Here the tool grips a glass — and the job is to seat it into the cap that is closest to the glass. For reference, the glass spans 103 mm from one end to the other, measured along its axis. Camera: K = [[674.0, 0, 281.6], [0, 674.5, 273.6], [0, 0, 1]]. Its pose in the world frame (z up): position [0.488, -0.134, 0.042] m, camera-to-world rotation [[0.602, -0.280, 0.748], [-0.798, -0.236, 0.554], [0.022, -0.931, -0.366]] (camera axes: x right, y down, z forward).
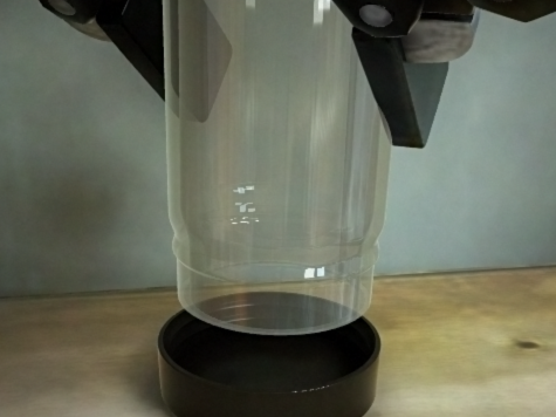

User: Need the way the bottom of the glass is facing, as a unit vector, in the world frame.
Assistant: [-0.01, 0.01, -1.00]

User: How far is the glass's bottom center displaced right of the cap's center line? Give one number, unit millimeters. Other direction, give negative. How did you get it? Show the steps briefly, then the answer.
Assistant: Bottom at (274, 292), cap at (269, 334)
Gap along the axis ≈ 7.7 mm
Pushed straight in, it lands at (274, 322)
Its miss has a component of 4.2 px right
Scale that way ≈ 4.3 px/mm
Offset = 4.2 / 4.3 = 1.0 mm
Final answer: 1.0

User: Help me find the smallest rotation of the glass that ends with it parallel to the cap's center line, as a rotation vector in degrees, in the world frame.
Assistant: [0, -1, 0]

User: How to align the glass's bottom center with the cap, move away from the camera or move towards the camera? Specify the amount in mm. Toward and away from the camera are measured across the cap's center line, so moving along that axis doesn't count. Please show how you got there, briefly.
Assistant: Bottom at (274, 292), cap at (269, 334)
Gap along the axis ≈ 7.7 mm
Pushed straight in, it lands at (274, 322)
Its miss has a component of 11.5 px away from the camera
Scale that way ≈ 1.89 px/mm
Offset = 11.5 / 1.89 = 6.1 mm
Final answer: 6.1 mm towards

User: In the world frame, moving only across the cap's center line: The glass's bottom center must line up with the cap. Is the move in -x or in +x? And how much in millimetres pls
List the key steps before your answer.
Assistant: Move right ≈ -1.0 mm, along [0.61, -0.79, 0.00]
Move away from the camera ≈ -6.0 mm, along [0.79, 0.61, 0.00]
x: -1.0 × 0.61 + -6.0 × 0.79 = -5.4 mm
Final answer: 5.4 mm -x

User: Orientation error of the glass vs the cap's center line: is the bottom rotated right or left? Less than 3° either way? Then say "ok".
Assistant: ok

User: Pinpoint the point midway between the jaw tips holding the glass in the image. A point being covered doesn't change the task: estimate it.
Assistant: (310, 101)

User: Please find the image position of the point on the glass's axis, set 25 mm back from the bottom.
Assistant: (278, 187)

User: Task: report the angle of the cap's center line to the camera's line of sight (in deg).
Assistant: 63

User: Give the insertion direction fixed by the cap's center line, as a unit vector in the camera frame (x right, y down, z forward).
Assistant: [-0.02, 0.93, 0.37]

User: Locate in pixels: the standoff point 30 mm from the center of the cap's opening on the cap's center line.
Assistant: (271, 206)

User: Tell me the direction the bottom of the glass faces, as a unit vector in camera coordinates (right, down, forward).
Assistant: [-0.03, 0.93, 0.36]

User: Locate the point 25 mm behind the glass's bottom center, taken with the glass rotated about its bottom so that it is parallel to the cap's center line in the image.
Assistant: (276, 187)

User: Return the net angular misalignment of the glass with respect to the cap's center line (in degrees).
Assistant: 1
